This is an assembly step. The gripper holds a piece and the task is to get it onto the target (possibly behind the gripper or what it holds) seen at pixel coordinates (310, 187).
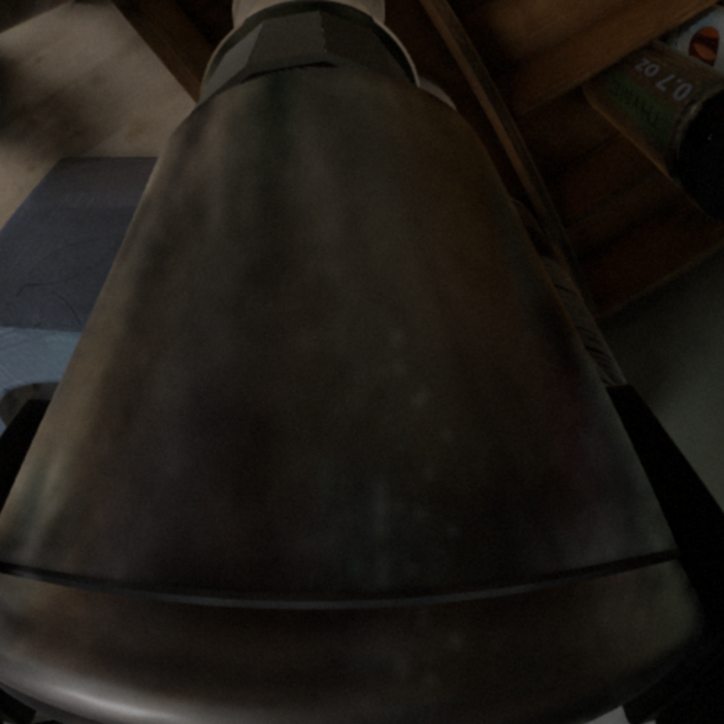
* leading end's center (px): (323, 211)
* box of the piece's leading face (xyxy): [152, 63, 492, 306]
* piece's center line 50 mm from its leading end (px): (328, 595)
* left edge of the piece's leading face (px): (156, 215)
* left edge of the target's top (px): (176, 191)
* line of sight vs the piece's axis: 46°
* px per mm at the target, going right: 6.4
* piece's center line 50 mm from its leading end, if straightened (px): (332, 560)
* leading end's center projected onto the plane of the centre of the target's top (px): (322, 184)

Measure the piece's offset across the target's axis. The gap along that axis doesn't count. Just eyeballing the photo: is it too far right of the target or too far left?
It's too far right.

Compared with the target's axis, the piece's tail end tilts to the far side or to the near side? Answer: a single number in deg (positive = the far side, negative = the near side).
+16

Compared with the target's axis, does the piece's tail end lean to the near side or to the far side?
far side

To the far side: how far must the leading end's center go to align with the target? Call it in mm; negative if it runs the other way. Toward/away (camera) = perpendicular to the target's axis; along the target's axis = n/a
+0.5
